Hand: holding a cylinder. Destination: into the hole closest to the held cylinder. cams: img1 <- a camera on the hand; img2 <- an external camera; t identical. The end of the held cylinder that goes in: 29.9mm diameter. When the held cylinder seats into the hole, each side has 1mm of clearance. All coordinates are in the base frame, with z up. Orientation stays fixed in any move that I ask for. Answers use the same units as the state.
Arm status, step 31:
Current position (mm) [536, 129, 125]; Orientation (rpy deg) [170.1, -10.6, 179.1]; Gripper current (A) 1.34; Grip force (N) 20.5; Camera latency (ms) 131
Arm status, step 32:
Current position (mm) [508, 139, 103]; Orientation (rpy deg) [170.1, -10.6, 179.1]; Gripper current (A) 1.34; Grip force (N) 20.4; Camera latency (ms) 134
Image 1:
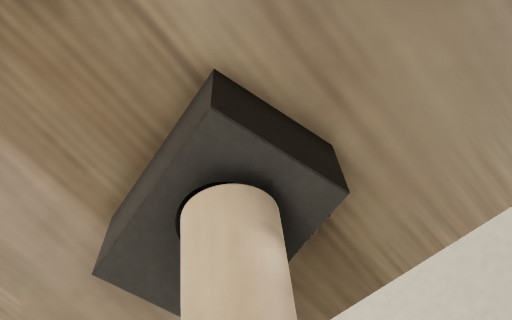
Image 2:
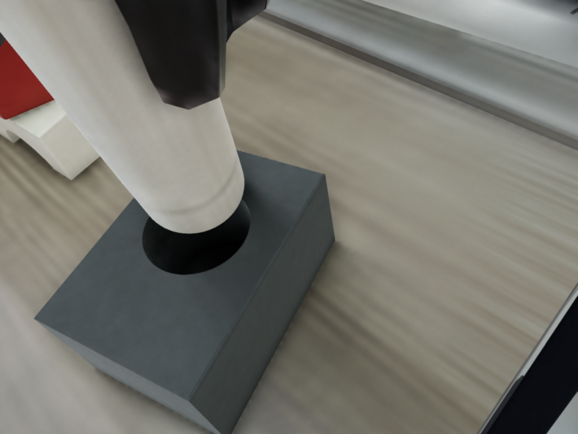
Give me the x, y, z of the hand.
[508, 139, 103]
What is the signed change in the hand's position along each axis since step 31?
[-28, 10, -22]
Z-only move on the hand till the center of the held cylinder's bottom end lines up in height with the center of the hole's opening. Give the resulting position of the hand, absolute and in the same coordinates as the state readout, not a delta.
[508, 139, 95]
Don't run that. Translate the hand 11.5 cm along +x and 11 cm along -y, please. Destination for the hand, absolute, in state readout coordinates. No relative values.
[623, 29, 103]
